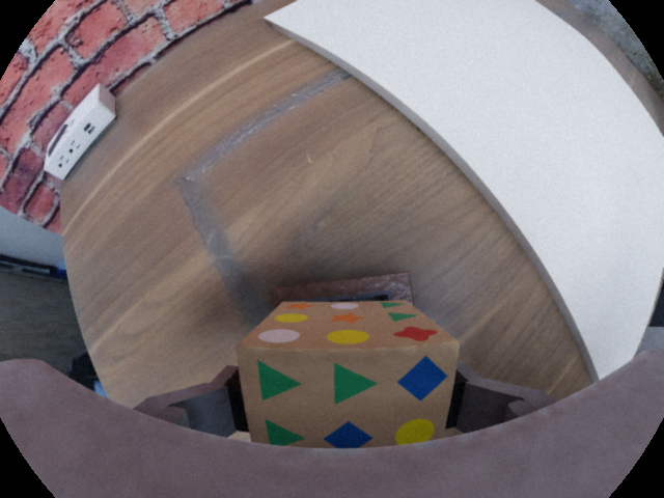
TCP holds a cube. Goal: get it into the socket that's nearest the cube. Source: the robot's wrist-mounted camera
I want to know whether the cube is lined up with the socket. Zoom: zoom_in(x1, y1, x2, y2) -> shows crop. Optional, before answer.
zoom_in(230, 260, 460, 490)
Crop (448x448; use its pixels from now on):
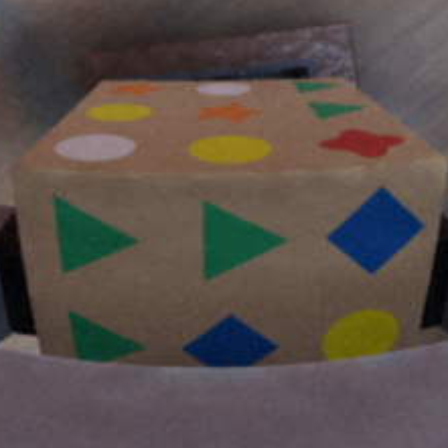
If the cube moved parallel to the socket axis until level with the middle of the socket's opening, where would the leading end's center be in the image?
(225, 167)
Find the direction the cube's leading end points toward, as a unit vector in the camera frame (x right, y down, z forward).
[0.03, 0.00, 1.00]
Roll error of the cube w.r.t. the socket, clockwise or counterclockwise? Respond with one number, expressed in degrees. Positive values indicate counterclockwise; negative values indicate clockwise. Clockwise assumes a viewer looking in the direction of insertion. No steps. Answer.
-6
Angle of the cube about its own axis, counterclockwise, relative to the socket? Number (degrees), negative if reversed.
-6
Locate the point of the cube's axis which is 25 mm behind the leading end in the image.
(225, 246)
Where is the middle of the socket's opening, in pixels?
(223, 170)
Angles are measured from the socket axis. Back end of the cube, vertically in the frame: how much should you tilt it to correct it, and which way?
12°, up
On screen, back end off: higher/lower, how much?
Lower, 12°
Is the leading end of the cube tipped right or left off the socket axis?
Left
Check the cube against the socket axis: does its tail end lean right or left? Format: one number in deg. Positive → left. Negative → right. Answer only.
-2
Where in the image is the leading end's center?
(223, 192)
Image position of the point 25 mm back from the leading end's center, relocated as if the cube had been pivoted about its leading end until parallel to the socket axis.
(220, 222)
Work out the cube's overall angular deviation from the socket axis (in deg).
12
